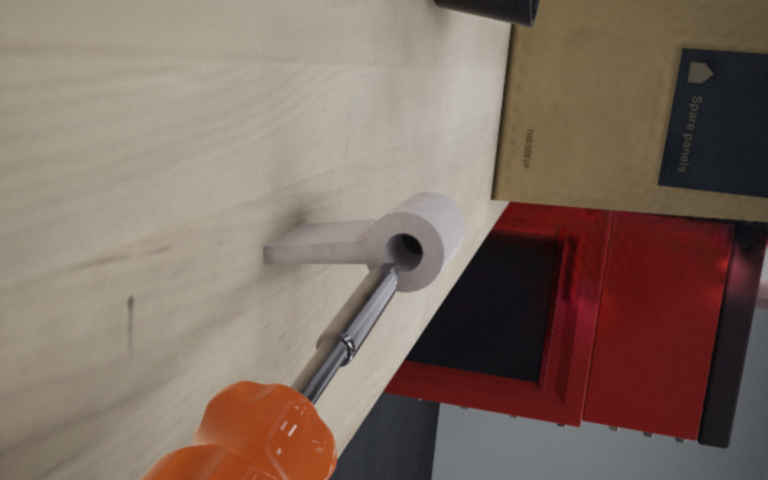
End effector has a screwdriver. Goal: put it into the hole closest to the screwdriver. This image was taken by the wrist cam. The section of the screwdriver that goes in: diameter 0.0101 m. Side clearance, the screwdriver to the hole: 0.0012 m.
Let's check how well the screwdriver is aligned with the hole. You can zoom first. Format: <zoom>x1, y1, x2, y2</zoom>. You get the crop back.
<zoom>320, 210, 440, 330</zoom>
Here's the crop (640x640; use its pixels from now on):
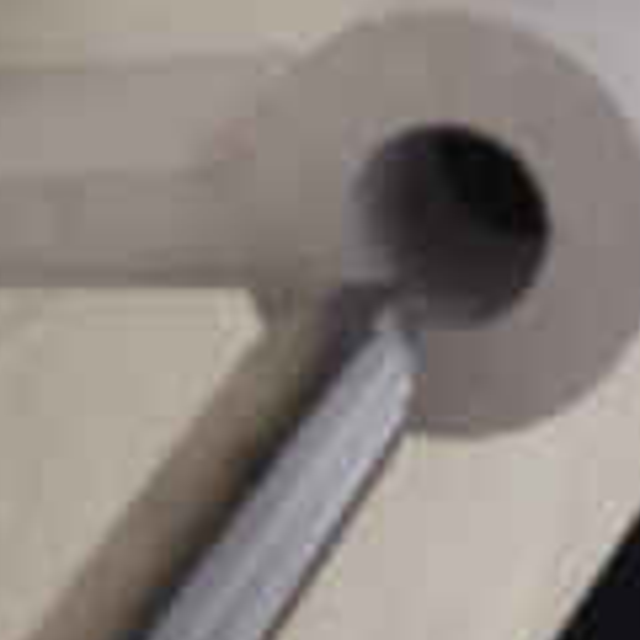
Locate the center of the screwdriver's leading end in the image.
(393, 299)
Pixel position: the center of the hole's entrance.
(445, 227)
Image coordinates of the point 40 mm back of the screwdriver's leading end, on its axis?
(201, 567)
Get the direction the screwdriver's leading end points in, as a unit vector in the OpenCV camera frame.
[0.25, -0.31, 0.92]
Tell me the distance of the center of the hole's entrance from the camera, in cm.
27.4 cm
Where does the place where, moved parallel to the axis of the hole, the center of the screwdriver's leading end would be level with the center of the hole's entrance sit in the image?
(408, 284)
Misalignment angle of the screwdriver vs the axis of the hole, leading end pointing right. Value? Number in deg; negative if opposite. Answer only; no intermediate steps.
1
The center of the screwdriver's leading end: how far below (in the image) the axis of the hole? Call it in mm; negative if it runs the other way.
3.6
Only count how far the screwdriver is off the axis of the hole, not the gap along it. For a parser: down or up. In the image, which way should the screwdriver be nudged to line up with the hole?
up
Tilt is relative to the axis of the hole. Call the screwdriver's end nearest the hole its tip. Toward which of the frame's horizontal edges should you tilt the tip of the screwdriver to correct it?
Toward the bottom edge
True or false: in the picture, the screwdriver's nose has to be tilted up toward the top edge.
False
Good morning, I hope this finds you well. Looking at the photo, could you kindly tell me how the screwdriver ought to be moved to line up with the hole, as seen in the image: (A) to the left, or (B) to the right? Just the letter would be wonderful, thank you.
B
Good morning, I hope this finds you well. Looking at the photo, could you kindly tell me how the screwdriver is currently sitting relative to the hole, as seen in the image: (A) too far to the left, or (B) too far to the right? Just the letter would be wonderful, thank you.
A
